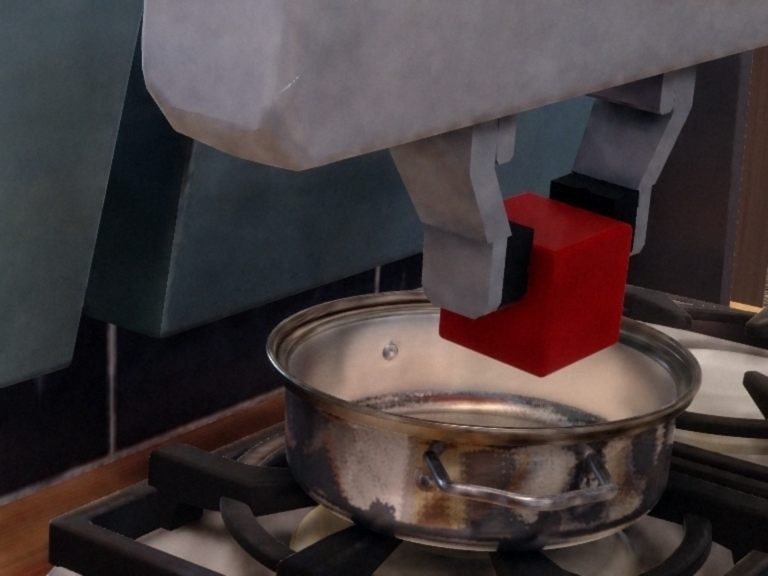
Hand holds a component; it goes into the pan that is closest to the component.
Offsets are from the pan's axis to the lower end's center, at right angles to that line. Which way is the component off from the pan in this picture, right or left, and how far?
Right, 10 mm

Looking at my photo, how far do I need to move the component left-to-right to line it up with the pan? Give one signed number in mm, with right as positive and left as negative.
-10 mm

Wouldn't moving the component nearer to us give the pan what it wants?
No

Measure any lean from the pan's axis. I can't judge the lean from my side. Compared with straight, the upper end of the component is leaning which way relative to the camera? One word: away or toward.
toward

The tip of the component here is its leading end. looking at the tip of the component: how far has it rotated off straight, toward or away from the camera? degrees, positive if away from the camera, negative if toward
+6°

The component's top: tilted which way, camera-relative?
Toward the camera.
